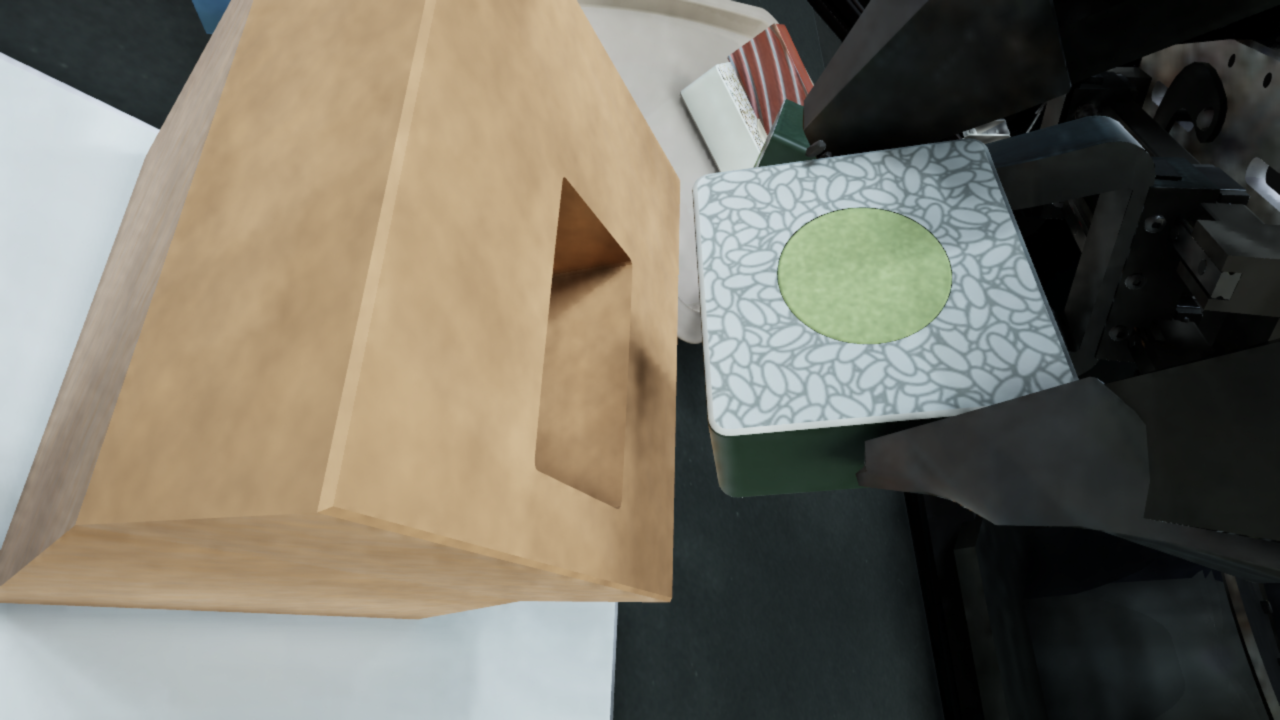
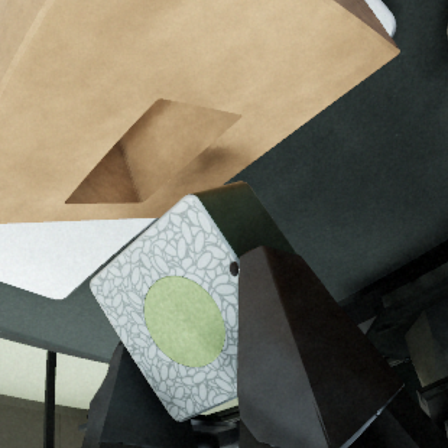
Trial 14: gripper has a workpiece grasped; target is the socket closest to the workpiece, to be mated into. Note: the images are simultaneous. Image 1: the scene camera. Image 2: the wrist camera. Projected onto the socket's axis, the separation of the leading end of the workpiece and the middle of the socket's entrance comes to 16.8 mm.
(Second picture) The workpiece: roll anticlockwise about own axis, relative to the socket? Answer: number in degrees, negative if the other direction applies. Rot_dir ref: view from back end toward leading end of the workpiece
-6

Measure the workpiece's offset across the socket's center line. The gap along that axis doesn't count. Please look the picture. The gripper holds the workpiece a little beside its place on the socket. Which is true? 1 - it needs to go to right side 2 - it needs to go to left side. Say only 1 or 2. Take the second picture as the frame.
1

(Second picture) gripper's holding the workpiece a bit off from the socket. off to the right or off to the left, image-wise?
to the left

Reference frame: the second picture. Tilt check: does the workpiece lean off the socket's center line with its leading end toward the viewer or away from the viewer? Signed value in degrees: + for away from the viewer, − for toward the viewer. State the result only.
-7

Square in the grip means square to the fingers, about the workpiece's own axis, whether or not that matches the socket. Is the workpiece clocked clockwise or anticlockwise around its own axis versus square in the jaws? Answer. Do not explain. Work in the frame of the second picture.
Clockwise

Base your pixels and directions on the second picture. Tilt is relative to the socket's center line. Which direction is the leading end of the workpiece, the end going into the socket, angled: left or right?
left
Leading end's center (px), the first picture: [705, 336]
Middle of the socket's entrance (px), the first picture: [592, 346]
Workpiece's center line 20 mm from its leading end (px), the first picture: [866, 321]
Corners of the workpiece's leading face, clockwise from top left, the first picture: [690, 173], [703, 269], [719, 499], [708, 435]
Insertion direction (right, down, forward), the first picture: [-0.92, 0.12, 0.37]
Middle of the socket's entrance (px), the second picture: [148, 160]
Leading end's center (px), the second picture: [162, 231]
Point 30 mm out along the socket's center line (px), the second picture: [192, 285]
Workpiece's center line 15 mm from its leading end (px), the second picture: [200, 291]
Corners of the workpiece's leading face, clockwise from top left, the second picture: [86, 283], [190, 189], [245, 176], [144, 259]
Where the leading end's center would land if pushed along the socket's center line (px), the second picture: [140, 164]
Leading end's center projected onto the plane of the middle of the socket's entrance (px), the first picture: [587, 352]

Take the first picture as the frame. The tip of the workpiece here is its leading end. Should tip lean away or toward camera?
away

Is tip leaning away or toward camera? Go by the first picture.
toward
